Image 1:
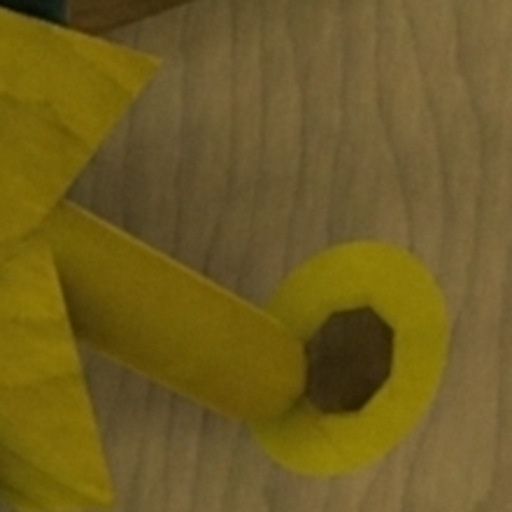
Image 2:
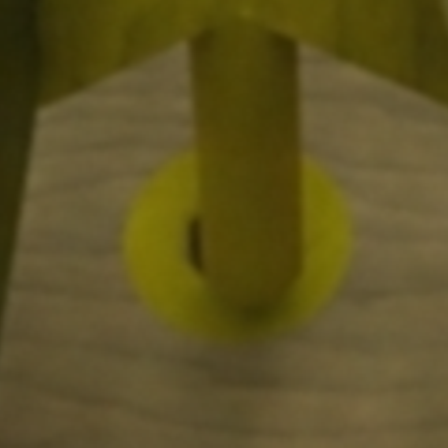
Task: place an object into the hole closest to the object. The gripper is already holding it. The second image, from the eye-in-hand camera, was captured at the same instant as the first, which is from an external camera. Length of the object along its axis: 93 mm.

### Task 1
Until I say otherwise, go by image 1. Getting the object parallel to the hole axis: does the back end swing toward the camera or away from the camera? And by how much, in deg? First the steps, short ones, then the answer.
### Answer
If it were straight, the object would be seen about 42° from end-on
It's seen about 40° from end-on
Its back end leans 42 - 40 = 2° toward the camera, so its leading end points away from the camera
Answer: 2 degrees away

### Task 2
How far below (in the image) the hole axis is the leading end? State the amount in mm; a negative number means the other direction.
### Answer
4.7

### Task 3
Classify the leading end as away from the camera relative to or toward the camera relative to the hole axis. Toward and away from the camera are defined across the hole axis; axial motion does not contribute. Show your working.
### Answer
Image 1: leading end at (273, 379), hole at (339, 357)
Image 2: leading end at (255, 274), hole at (238, 235)
Let g be the gap along the axis, d the offset away from image 1's camera, and s the offset downward in image 1
s ≈ 4.7 mm
In image 1 it looks 4.6 mm out along the axis: 0.65 g + 0.76 d - 0.02 s = 4.6
In image 2 it looks -3.7 mm out along the axis: 0.57 g - 0.68 d - 0.45 s = -3.7
Solving: g = 2.3 mm, d = 4.2 mm
Answer: away
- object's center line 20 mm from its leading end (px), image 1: (148, 313)
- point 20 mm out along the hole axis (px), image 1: (206, 292)
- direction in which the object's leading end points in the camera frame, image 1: [0.72, 0.31, 0.62]
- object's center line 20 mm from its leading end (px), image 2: (248, 135)
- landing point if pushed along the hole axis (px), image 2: (255, 287)
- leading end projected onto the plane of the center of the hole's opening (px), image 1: (287, 385)
